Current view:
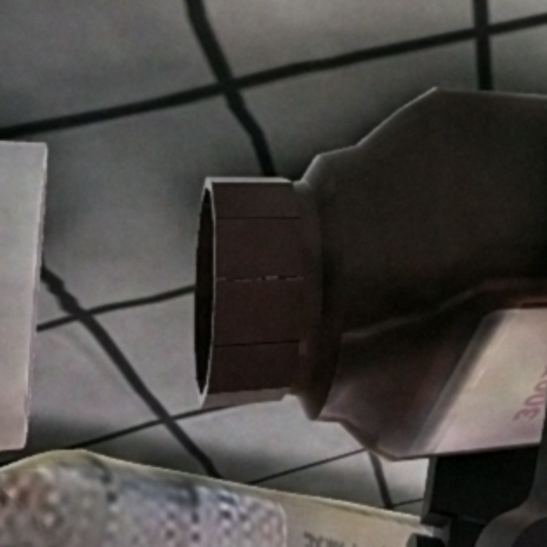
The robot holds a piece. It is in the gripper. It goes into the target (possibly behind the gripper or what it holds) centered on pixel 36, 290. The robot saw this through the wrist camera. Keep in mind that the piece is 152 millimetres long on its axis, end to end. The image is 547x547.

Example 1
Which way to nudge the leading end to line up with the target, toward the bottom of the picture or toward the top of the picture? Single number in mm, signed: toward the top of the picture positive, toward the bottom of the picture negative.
0.4
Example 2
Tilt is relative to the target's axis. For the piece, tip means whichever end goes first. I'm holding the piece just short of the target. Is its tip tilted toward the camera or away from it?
Away from the camera.
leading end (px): (202, 288)
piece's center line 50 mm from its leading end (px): (523, 279)
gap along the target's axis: 20.6 mm
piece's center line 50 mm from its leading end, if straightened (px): (515, 279)
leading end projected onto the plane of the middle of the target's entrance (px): (36, 293)
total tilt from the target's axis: 3 degrees
